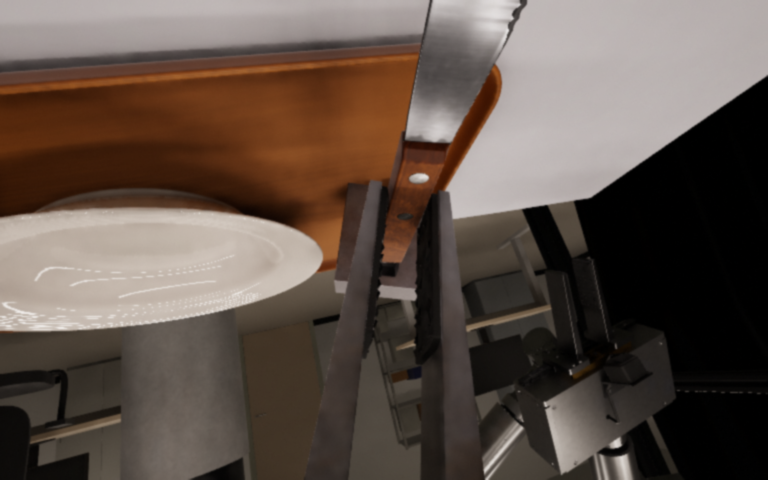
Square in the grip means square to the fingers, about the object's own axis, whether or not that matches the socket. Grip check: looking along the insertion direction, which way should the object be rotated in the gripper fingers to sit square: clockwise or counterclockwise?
Clockwise

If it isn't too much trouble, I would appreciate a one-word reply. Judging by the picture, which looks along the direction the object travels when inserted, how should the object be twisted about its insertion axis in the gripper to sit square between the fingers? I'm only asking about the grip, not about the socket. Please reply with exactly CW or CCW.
CW

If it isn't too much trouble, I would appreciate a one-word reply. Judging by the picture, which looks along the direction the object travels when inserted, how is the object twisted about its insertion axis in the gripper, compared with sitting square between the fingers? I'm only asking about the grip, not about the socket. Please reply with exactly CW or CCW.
CCW

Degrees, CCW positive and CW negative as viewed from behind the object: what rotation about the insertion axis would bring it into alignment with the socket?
-5°

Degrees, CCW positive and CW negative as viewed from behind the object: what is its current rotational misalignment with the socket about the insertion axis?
5°

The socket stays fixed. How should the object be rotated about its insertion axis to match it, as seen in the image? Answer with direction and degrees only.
clockwise 5 degrees

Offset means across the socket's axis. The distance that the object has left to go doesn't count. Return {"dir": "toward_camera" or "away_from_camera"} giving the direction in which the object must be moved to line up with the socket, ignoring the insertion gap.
{"dir": "away_from_camera"}

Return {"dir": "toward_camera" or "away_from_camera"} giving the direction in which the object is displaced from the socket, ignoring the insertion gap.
{"dir": "toward_camera"}

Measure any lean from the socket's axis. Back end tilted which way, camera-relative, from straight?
Toward the camera.

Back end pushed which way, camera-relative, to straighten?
Away from the camera.
